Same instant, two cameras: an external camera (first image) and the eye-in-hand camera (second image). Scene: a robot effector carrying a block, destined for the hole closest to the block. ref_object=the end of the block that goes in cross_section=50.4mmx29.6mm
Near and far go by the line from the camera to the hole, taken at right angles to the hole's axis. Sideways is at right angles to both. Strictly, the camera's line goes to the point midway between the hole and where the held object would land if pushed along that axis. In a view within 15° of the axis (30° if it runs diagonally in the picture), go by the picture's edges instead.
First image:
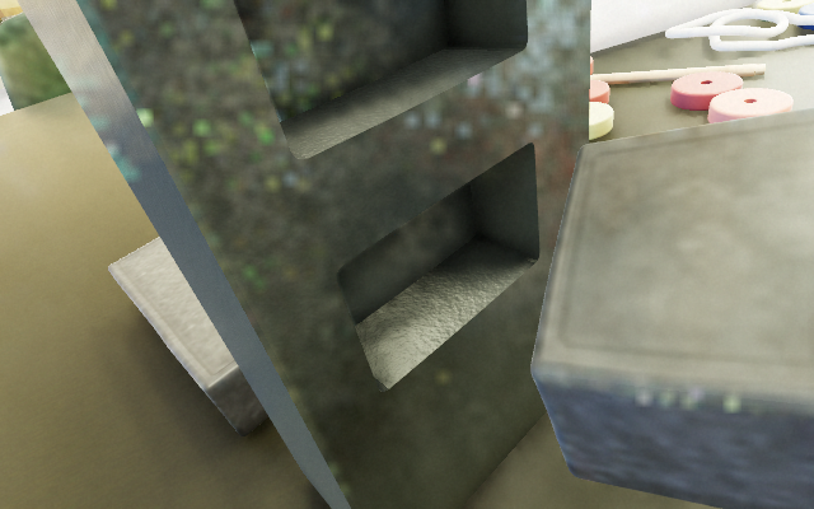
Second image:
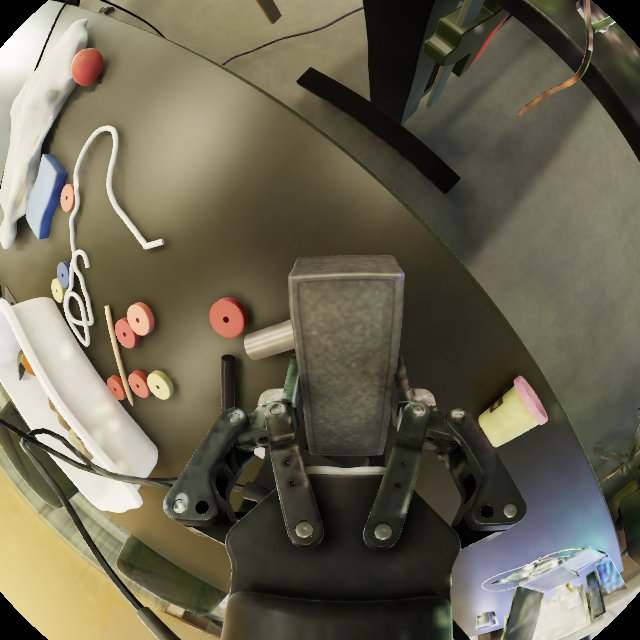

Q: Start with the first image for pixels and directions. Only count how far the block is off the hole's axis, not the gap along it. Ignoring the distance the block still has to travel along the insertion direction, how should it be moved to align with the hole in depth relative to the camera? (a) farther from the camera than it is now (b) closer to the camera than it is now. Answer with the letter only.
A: b
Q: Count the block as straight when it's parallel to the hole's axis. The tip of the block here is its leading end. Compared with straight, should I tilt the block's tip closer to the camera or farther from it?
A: Farther from the camera.
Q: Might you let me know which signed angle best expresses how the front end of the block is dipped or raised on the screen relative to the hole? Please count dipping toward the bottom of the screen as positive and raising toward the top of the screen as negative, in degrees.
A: +23°
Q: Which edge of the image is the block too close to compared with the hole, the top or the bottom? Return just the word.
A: top
